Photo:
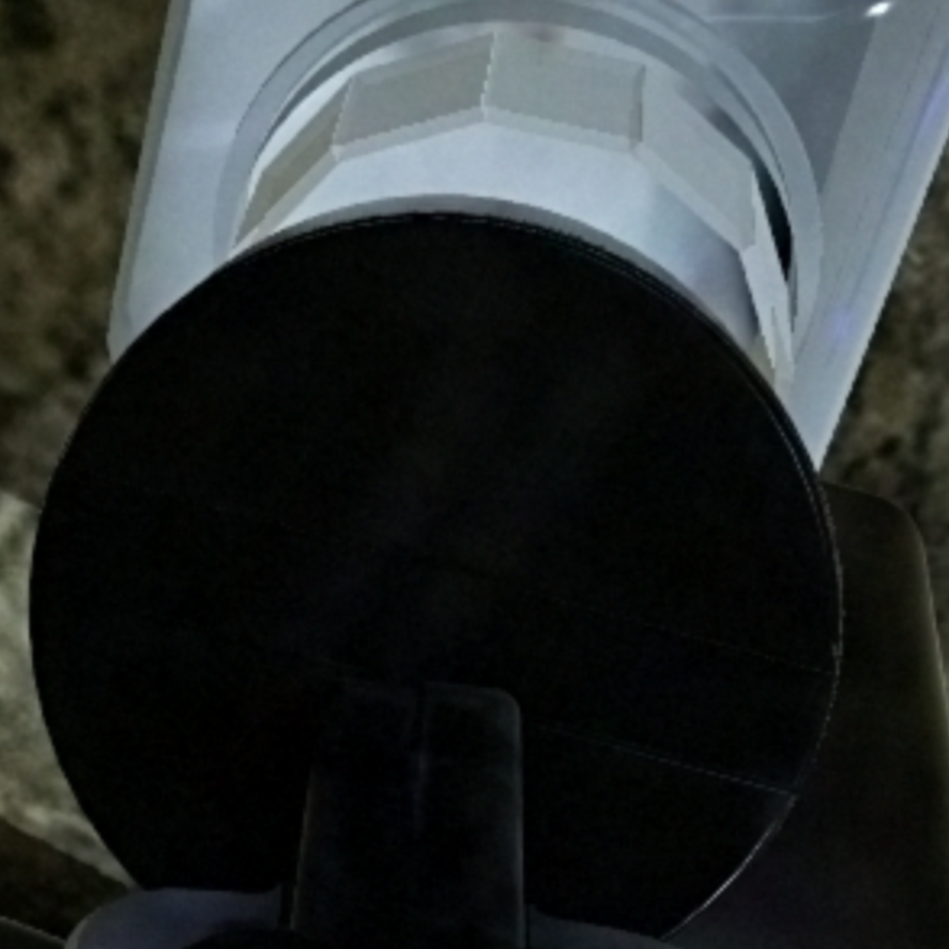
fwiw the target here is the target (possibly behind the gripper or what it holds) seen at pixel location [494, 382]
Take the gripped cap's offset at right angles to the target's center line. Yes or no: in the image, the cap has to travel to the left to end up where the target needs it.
No
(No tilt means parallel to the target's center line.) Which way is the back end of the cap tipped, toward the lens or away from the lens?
Toward the lens
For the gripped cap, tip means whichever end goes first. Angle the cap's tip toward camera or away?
toward
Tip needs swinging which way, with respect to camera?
Toward the camera.
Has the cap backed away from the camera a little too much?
Yes
